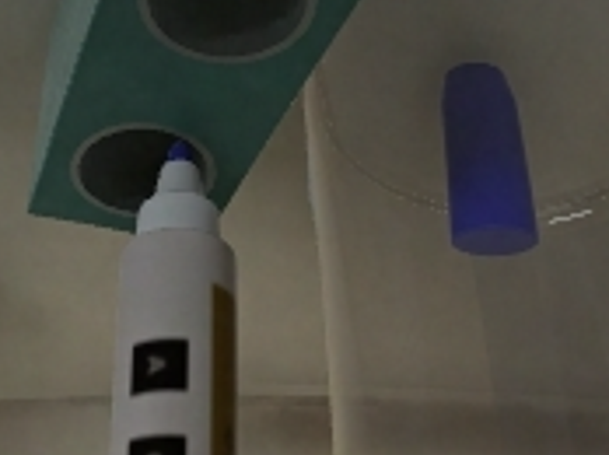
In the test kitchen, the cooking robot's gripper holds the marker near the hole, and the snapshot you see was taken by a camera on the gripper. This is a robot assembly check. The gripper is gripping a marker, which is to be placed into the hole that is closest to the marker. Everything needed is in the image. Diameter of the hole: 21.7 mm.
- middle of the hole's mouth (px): x=142, y=172
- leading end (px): x=180, y=143
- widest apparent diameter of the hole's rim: 129 px
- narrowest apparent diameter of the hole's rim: 84 px
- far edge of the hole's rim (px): x=143, y=213
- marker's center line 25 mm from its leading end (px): x=178, y=267
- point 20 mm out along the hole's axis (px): x=139, y=263
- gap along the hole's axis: 0 mm
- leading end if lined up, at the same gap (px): x=142, y=174
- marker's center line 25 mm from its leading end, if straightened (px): x=179, y=261
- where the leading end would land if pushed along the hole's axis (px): x=180, y=142
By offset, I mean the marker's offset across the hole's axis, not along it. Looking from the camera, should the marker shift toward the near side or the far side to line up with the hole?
Far side
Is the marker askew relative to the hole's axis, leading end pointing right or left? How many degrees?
1° right
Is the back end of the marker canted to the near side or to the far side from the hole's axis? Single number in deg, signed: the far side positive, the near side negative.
4
